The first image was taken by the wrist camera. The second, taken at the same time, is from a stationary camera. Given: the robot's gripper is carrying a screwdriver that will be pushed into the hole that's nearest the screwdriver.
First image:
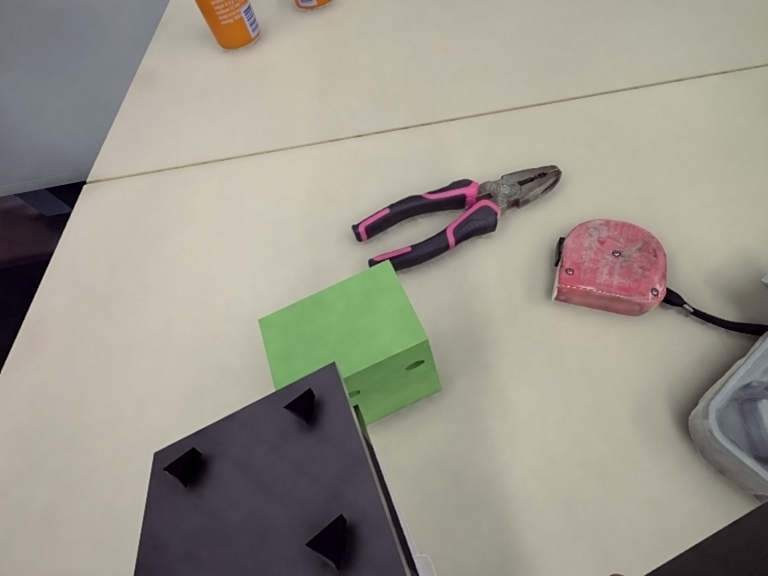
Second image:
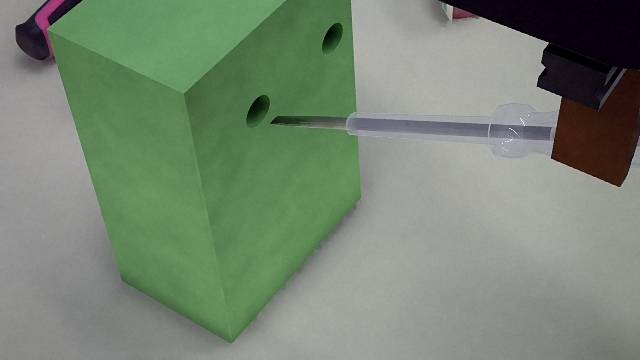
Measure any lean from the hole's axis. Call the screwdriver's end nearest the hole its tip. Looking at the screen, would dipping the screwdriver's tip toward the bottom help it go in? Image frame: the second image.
No
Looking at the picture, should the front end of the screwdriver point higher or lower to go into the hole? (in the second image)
higher
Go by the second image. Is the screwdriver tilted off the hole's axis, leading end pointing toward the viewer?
No
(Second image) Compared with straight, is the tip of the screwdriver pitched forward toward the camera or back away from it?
The tip is pitched back away from the camera.
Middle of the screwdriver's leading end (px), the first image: [354, 405]
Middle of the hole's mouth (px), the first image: [351, 395]
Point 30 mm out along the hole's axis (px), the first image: [376, 467]
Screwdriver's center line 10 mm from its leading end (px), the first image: [361, 425]
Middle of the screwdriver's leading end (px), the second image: [274, 119]
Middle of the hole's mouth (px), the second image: [258, 111]
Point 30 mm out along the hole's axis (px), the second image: [365, 161]
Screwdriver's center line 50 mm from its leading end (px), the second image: [458, 128]
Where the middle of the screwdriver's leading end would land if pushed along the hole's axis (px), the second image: [257, 112]
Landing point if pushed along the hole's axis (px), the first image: [350, 395]
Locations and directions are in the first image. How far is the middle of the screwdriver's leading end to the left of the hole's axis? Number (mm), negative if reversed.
0.1
